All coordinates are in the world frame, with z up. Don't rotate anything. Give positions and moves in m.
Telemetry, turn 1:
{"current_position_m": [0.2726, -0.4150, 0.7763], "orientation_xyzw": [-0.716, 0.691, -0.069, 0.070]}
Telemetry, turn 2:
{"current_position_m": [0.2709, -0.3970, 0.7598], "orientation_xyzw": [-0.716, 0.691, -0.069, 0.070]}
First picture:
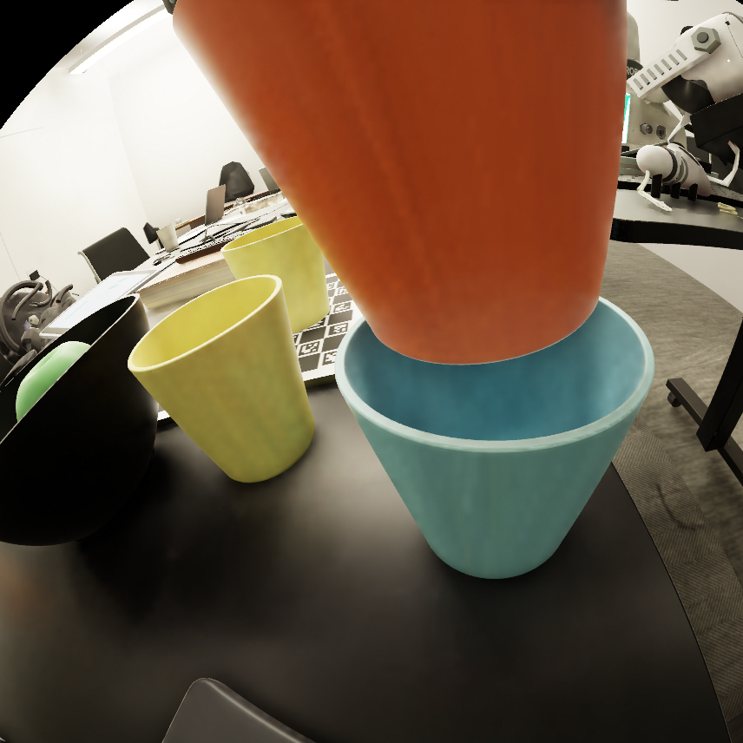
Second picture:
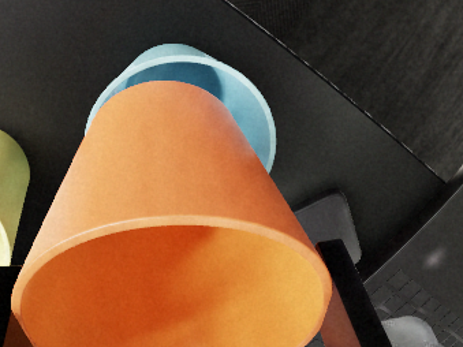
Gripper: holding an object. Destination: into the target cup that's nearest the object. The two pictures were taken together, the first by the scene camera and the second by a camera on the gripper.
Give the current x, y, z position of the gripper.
[0.2709, -0.3970, 0.7598]

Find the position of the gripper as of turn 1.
[0.2726, -0.4150, 0.7763]
